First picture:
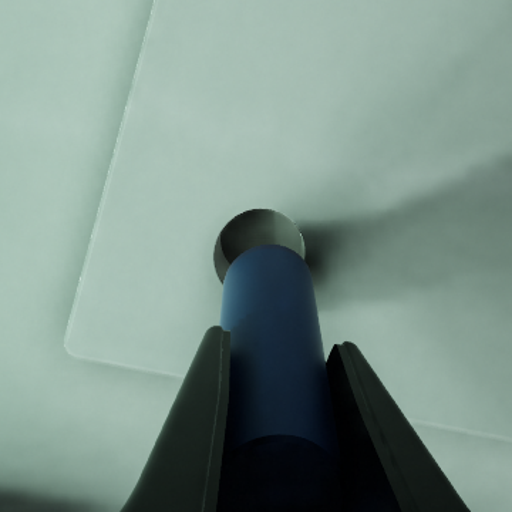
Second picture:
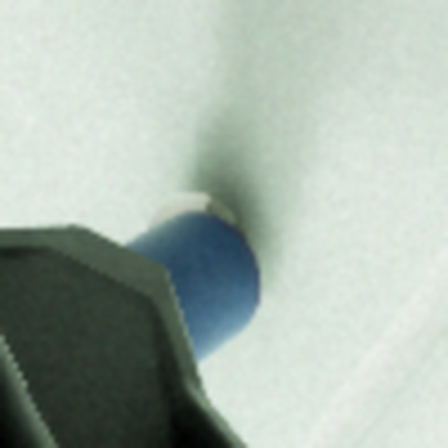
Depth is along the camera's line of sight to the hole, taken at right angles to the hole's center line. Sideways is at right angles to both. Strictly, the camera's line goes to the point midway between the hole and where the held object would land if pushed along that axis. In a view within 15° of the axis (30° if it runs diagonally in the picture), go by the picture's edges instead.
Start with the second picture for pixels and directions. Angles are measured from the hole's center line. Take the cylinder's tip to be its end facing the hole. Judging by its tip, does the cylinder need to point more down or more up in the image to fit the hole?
down

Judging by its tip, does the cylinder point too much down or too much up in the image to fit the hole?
up

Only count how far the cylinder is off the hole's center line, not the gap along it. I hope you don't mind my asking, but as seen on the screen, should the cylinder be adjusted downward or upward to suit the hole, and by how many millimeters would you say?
Upward, 2 mm

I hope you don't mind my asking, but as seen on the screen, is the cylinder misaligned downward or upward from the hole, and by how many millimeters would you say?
Downward, 2 mm

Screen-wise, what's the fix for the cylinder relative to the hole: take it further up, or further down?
Take it further up on the screen.

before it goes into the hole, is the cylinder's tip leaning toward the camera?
no

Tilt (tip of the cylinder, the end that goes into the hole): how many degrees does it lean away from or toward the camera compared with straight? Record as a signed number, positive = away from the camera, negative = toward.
8°

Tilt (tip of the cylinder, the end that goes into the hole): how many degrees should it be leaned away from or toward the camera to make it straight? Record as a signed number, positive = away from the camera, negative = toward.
-8°

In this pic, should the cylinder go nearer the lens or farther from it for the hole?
Farther

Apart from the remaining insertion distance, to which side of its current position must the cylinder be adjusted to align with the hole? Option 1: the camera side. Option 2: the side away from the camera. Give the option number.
2
